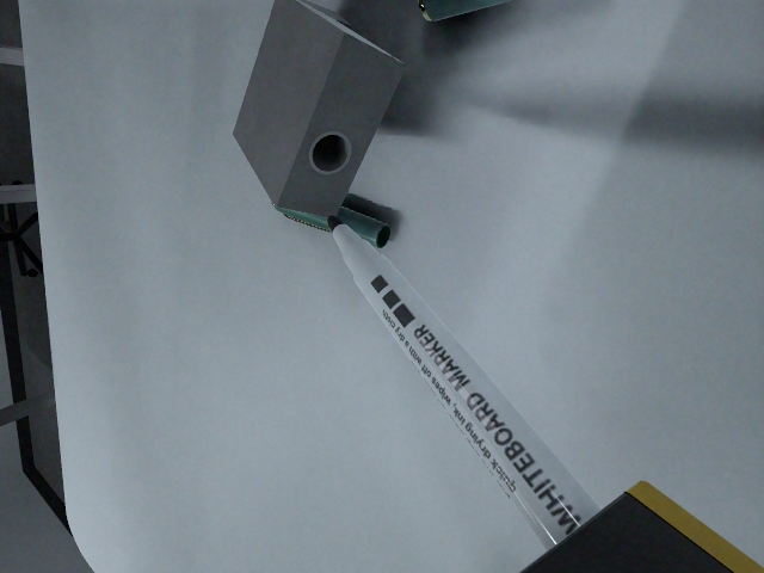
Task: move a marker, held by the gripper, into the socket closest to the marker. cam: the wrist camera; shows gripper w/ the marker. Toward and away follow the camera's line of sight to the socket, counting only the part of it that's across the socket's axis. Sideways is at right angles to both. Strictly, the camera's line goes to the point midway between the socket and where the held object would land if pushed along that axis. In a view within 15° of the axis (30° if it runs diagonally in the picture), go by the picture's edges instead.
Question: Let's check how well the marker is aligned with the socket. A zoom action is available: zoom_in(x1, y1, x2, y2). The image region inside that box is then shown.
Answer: zoom_in(220, 80, 430, 290)
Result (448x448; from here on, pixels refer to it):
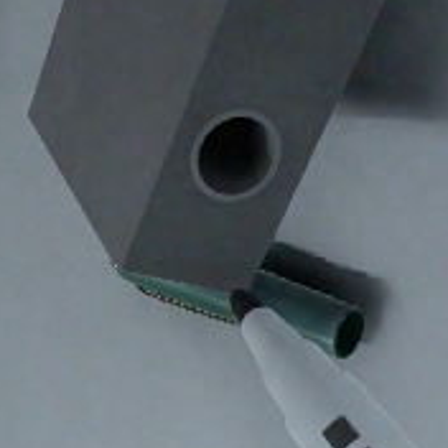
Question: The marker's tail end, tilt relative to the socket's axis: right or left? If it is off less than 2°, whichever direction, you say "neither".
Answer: neither
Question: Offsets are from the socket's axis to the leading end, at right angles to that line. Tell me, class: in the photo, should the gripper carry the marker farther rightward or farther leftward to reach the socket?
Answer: It should carry it farther rightward.
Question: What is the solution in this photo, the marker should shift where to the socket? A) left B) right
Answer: B
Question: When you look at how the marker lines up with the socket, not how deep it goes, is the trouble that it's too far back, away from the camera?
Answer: Yes
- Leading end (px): (234, 292)
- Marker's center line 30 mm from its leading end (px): (325, 409)
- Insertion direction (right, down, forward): [-0.45, -0.62, 0.64]
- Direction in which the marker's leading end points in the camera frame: [-0.48, -0.61, 0.63]
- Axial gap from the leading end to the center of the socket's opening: 9.9 mm
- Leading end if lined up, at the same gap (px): (262, 187)
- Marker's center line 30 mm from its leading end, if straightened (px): (319, 411)
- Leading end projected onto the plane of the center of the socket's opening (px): (210, 259)
